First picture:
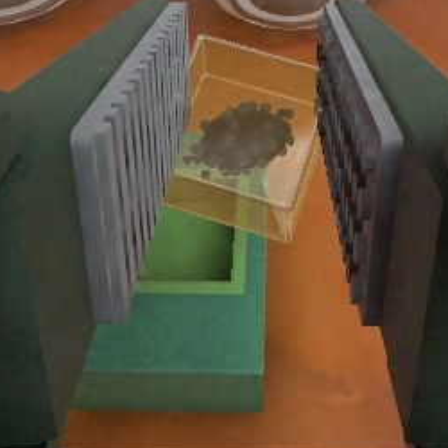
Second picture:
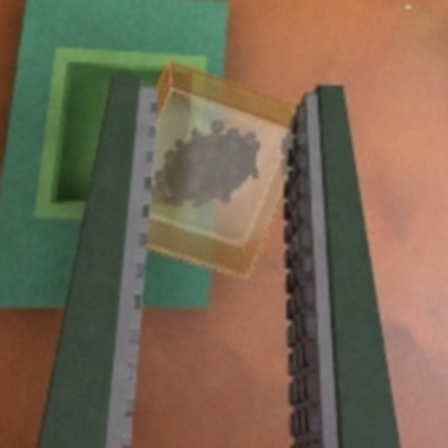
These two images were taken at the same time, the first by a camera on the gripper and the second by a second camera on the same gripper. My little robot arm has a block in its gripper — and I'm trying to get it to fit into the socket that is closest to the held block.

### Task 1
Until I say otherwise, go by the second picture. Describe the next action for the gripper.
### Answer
Swing the block's rear end 20 deg up in the image, pivoting on its leading end. Roll it 17 deg counterclockwise, as seen from its rear end. Shift the block 18.0 mm left and 5.0 mm up in the image. Then guide it straight in.

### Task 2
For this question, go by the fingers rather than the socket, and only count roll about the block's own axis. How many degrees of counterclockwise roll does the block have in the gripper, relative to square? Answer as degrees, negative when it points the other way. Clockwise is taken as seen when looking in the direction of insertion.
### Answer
-17

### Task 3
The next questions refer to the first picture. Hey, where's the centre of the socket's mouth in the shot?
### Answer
[172, 225]

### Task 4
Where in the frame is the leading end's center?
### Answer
[244, 154]

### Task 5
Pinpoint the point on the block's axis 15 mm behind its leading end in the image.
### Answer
[242, 117]

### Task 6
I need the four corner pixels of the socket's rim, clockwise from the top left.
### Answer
[121, 176], [237, 178], [231, 282], [96, 279]

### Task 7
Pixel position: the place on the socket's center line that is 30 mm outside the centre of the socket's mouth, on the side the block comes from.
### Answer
[157, 132]

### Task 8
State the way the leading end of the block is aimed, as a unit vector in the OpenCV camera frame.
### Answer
[-0.01, 0.38, 0.92]

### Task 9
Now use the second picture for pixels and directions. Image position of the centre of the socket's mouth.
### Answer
[124, 133]

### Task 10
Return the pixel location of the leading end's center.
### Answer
[206, 154]

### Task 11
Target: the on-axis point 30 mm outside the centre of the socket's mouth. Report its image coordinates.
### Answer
[116, 128]

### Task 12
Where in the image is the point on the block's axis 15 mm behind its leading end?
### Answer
[209, 183]

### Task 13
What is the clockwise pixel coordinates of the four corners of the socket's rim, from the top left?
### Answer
[67, 61], [193, 68], [183, 206], [49, 203]

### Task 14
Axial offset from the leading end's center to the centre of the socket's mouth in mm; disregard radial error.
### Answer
28.3 mm

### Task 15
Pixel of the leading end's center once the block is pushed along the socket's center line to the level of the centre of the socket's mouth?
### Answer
[199, 154]

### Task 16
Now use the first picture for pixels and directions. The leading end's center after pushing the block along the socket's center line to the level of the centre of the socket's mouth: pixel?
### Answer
[246, 240]
